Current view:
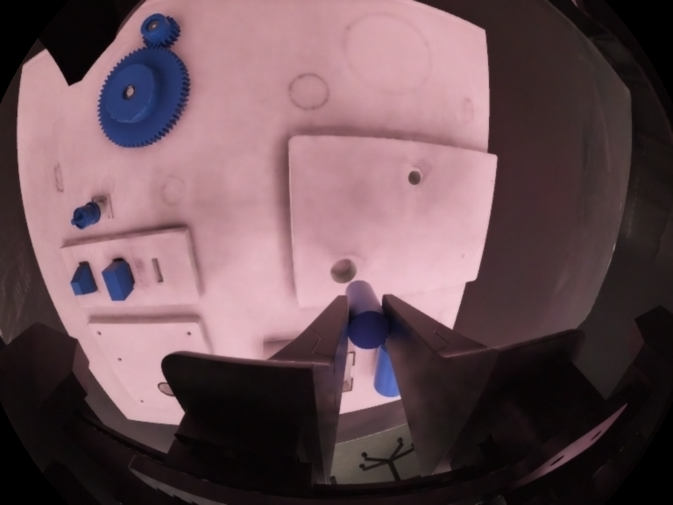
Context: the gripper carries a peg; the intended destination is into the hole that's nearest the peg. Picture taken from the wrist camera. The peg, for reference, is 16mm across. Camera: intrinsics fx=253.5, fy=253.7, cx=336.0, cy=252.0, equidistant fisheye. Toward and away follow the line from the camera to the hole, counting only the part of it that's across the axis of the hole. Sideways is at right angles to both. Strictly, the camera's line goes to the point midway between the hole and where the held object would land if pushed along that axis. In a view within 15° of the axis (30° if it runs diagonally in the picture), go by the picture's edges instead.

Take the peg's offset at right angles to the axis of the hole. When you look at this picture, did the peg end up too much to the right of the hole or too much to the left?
right
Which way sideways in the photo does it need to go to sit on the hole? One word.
left
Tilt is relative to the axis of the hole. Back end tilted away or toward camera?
toward
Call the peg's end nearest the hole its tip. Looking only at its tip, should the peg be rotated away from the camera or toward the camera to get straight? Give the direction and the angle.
Toward the camera, 21°
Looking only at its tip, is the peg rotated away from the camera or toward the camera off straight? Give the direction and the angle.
Away from the camera, 21°
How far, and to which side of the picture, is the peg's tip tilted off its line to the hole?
5° to the right
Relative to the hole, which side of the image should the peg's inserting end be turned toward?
Left
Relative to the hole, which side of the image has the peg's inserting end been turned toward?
Right
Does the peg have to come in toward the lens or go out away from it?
in
